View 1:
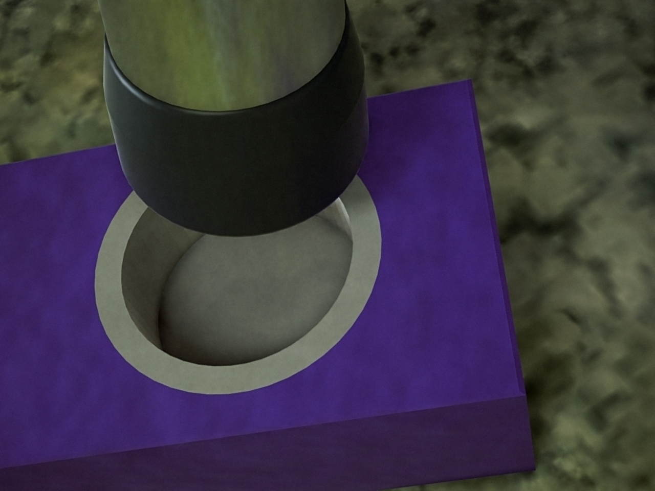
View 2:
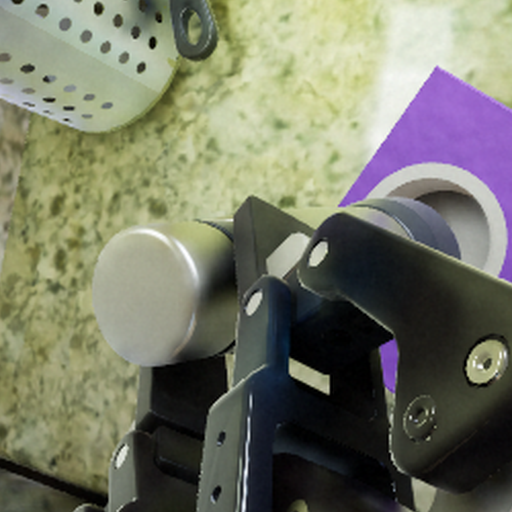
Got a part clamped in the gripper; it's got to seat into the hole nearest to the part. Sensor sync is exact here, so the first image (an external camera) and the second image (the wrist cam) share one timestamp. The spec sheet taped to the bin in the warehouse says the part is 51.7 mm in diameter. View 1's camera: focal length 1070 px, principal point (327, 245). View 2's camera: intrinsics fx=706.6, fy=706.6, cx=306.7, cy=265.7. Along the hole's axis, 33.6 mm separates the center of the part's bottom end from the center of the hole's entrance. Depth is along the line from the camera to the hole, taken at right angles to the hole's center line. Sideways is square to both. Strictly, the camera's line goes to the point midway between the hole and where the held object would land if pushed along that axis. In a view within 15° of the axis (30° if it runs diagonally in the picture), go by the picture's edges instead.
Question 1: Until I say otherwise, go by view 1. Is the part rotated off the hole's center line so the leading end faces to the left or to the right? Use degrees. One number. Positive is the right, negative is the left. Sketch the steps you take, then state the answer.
Leading end at (244, 136)
30 mm back along its center line: (228, 35)
If it were straight, that would be at (200, 42)
The difference has a component of 28.8 px to the right
At about 5.43 px/mm, that's 28.8 / 5.43 = 5.3 mm
Its tail end leans asin(5.3 / 30) = 10° that way, so its leading end points to the left
Final answer: -10
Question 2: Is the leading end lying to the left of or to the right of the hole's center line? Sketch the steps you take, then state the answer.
Leading end at (244, 136), hole at (234, 255)
Gap along the axis ≈ 33.6 mm
Pushed straight in, it lands at (283, 218)
Its miss has a component of 59.6 px to the right
Scale that way ≈ 4.3 px/mm
Offset = 59.6 / 4.3 = 13.9 mm
Final answer: right
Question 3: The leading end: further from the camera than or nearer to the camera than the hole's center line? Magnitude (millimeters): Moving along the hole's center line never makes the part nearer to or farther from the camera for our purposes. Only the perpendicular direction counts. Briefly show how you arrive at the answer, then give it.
View 1: leading end at (244, 136), hole at (234, 255)
View 2: leading end at (398, 265), hole at (424, 241)
Let g be the gap along the axis, d the offset away from view 1's camera, and s the offset to the right in view 1
s ≈ 13.9 mm
In view 1 it looks 20.4 mm out along the axis: 0.55 g + 0.83 d - 0.04 s = 20.4
In view 2 it looks 4.7 mm out along the axis: 0.31 g - 0.92 d - 0.22 s = 4.7
Solving: g = 33.7 mm, d = 2.9 mm
Final answer: 2.9 mm further
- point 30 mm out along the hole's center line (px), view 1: (194, 186)
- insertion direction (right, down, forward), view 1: [0.20, 0.49, 0.85]
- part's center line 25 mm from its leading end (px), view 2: (370, 268)
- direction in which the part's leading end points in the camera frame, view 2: [0.50, -0.05, 0.86]
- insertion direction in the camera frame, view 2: [0.43, 0.11, 0.90]
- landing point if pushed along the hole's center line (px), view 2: (422, 274)
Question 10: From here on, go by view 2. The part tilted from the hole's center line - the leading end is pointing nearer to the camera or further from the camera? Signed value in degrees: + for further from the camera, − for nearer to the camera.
-1
